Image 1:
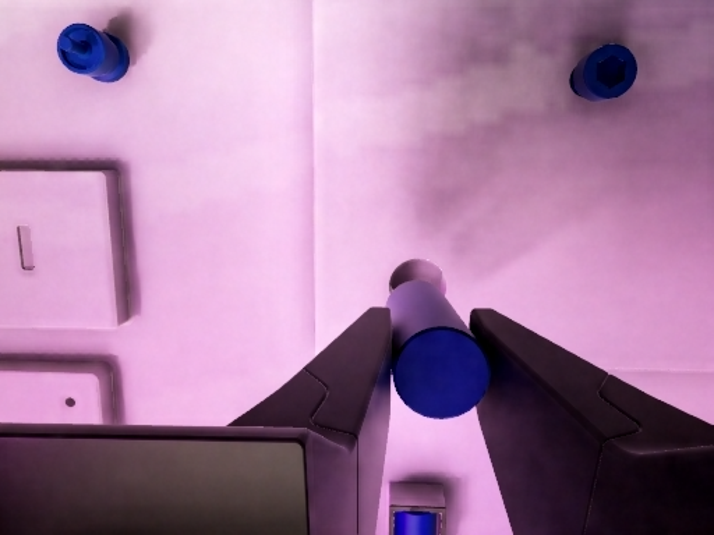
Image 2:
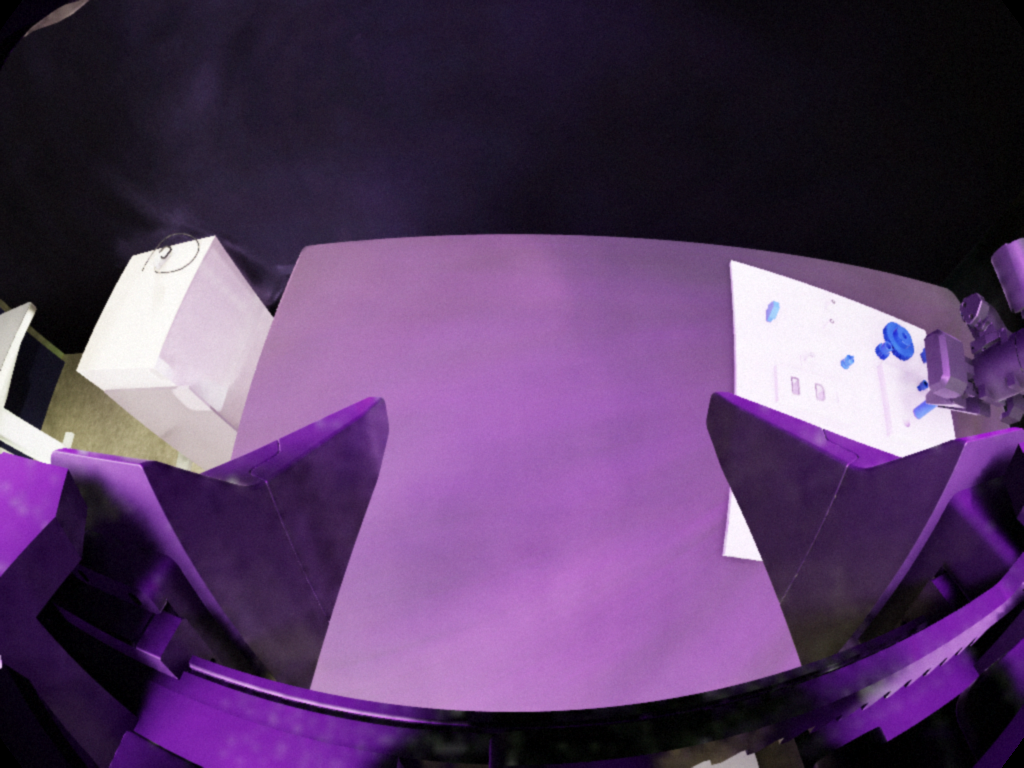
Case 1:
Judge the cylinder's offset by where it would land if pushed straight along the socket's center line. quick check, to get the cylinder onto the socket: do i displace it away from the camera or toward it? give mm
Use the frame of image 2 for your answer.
away from the camera, 2.0 mm

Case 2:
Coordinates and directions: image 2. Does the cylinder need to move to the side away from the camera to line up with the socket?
Yes

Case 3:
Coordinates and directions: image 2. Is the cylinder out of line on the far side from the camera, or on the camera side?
On the camera side, 2.0 mm.

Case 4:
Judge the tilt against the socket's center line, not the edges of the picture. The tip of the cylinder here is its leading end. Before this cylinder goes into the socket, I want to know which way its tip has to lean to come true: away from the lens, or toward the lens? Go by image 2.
Away from the lens

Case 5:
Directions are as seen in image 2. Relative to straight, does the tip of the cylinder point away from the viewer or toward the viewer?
toward

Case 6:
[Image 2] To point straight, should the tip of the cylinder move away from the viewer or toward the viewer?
away

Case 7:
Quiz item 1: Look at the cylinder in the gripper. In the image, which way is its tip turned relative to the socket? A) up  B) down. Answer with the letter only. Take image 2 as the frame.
B

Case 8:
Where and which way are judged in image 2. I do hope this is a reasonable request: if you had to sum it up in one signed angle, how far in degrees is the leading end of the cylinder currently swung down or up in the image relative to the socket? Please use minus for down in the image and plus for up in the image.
-2.4°
